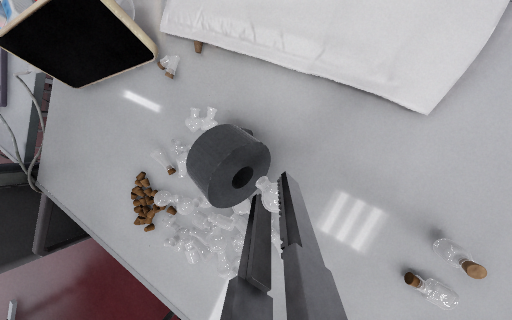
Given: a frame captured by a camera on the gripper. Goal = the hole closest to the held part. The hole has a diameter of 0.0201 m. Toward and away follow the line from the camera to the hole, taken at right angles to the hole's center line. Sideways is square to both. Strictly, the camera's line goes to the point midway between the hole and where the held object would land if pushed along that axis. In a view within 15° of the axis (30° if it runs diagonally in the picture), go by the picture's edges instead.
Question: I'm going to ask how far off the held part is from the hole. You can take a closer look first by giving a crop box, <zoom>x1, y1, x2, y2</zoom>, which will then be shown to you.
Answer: <zoom>200, 120, 300, 220</zoom>
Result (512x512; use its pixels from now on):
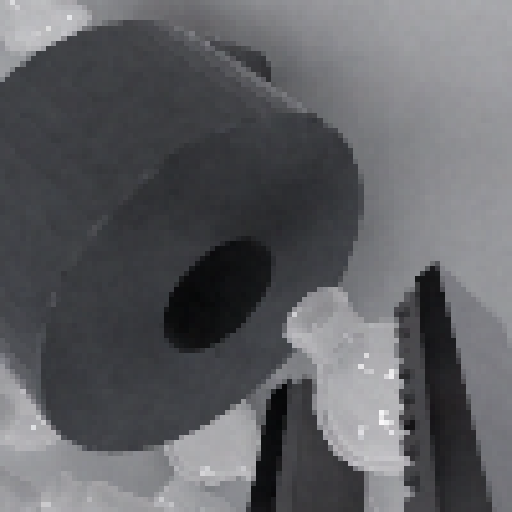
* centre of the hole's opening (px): (220, 295)
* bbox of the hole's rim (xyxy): [163, 237, 273, 351]
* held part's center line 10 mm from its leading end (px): (358, 363)
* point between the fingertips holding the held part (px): (382, 363)
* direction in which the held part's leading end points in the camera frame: [-0.57, -0.57, 0.59]
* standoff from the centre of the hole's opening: 15 mm
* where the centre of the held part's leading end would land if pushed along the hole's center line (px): (242, 252)
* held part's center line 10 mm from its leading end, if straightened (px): (365, 358)

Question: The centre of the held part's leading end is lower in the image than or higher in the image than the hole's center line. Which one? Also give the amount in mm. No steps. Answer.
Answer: higher, 7 mm

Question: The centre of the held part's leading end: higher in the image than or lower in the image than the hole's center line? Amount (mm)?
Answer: higher, 7 mm

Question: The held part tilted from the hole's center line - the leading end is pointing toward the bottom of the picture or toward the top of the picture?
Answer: up

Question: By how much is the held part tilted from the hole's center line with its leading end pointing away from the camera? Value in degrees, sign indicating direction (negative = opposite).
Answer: 2
